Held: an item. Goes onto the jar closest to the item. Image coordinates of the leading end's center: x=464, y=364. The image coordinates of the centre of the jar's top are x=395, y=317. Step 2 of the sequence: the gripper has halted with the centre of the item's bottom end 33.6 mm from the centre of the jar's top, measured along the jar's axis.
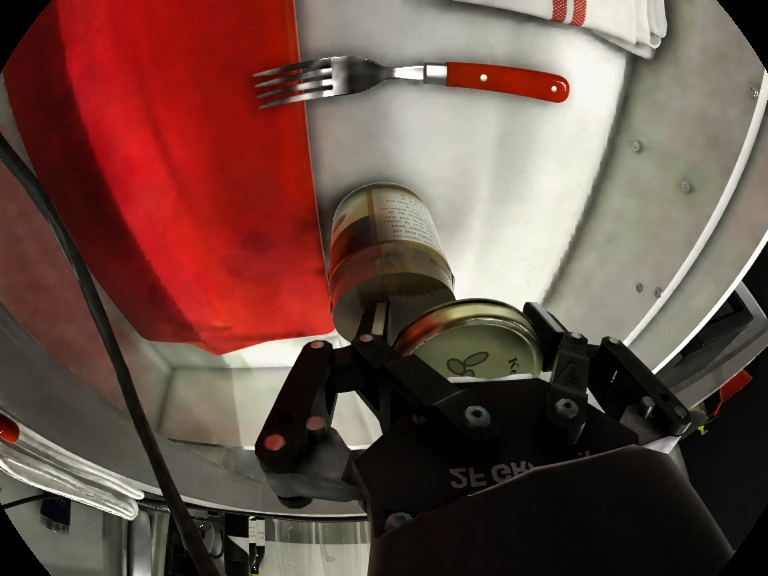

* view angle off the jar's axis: 53°

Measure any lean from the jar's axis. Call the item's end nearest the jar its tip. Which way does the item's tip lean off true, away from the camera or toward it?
Away

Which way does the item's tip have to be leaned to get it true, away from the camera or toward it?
Toward
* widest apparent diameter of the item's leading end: 154 px
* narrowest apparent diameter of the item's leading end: 110 px
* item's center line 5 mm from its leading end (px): x=466, y=371
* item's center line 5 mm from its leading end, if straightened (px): x=467, y=373
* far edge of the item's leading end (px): x=468, y=410
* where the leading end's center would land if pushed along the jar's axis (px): x=449, y=310
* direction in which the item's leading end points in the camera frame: [0.04, -0.49, 0.87]

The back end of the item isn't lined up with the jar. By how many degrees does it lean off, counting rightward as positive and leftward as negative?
-3°
